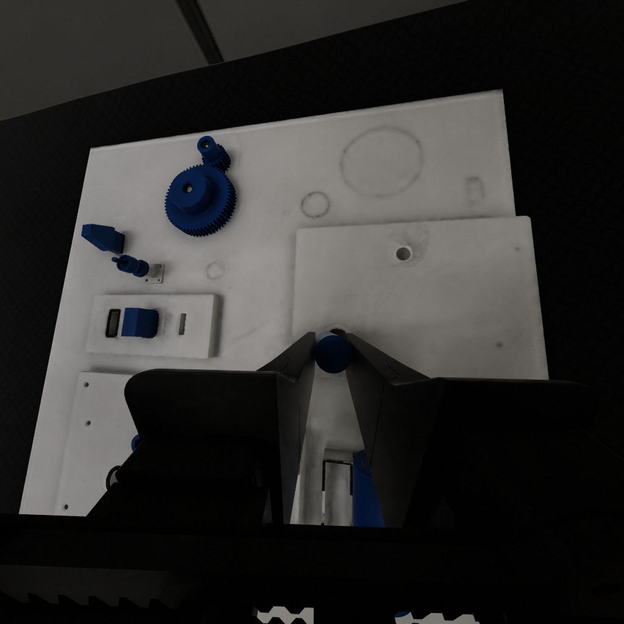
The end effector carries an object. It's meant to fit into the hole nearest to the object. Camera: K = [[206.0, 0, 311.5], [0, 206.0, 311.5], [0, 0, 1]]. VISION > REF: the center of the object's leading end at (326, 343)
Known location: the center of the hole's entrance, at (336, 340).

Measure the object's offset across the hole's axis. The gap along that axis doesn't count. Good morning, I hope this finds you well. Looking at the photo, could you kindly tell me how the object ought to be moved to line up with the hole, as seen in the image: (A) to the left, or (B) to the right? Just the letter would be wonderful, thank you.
B
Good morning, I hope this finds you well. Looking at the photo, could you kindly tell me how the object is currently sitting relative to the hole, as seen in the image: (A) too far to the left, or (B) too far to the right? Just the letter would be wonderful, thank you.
A
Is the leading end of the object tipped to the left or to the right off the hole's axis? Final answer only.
left
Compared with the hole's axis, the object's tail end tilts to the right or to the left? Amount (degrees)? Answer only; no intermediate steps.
8 degrees right
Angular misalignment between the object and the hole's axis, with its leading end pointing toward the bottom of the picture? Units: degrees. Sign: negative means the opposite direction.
-4
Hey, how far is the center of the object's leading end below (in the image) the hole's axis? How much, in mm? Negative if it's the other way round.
2.2
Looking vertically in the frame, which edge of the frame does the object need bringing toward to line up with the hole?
The top edge
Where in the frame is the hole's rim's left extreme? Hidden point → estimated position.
(323, 340)
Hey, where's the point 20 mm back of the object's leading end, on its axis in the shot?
(328, 347)
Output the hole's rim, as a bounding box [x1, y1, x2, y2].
[323, 327, 349, 353]
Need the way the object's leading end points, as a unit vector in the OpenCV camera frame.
[0.01, 0.06, 1.00]
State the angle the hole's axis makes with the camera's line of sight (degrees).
2
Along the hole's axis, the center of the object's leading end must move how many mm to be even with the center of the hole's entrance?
Can't tell exactly when looking along the axis: roughly 0 to 5 mm. A side view would settle it.
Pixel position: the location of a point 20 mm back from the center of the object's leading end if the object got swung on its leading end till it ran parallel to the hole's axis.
(323, 344)
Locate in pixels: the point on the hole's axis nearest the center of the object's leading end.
(336, 340)
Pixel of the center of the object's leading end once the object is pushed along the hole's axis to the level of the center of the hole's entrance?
(326, 343)
